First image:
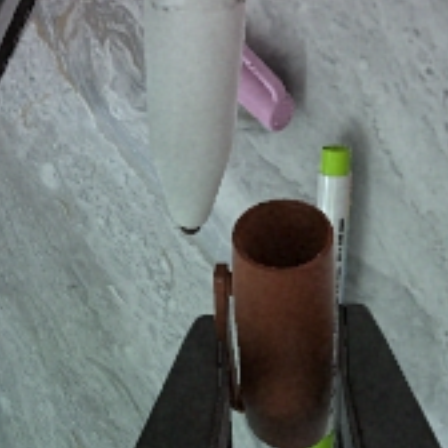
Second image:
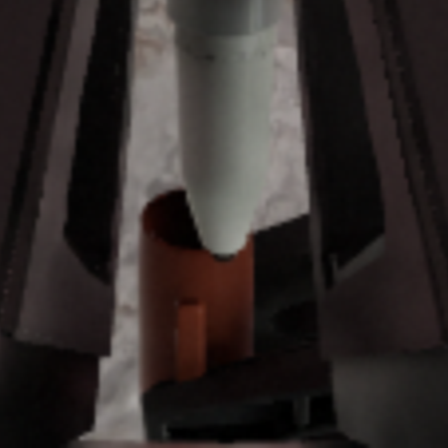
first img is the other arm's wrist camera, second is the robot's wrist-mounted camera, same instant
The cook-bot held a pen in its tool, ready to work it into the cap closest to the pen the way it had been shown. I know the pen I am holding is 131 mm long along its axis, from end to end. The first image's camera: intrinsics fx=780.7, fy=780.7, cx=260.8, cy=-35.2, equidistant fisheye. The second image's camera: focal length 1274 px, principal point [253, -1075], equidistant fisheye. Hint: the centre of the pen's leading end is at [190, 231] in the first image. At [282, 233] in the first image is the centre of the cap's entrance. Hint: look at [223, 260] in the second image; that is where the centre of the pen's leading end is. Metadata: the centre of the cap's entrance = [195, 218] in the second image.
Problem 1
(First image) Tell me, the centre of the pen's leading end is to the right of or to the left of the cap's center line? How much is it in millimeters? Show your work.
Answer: Leading end at [190, 231], cap at [282, 233]
Gap along the axis ≈ 2.9 mm
Pushed straight in, it lands at [192, 250]
Its miss has a component of 91.3 px to the left
Scale that way ≈ 9.64 px/mm
Offset = 91.3 / 9.64 = 9.5 mm
Final answer: 9.5 mm left
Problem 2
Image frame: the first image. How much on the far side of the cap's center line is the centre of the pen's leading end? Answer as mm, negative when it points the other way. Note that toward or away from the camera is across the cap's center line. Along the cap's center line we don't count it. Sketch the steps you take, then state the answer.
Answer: The first image: leading end at [190, 231], cap at [282, 233]
The second image: leading end at [223, 260], cap at [195, 218]
Let g be the gap along the axis, d the offset away from the first image's camera, and s the offset to the right in the first image
s ≈ -9.5 mm
In the first image it looks 0.3 mm out along the axis: 0.67 g + 0.74 d + 0.06 s = 0.3
In the second image it looks 2.6 mm across the axis (right is positive): -0.99 d - 0.12 s = 2.6
Solving: g = 2.9 mm, d = -1.5 mm
Final answer: -1.5
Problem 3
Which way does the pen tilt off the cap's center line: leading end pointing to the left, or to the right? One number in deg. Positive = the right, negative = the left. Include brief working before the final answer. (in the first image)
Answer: Leading end at [190, 231]
20 mm back along its center line: [192, 72]
If it were straight, that would be at [169, 72]
The difference has a component of 23.5 px to the right
At about 11.7 px/mm, that's 23.5 / 11.7 = 2.0 mm
Its back end leans asin(2.0 / 20) = 6° that way, so its leading end points to the left
Final answer: -6
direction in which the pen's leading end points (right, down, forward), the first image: [-0.07, 0.88, 0.47]
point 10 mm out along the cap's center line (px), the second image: [195, 155]
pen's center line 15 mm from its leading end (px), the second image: [223, 150]
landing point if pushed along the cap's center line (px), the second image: [223, 278]
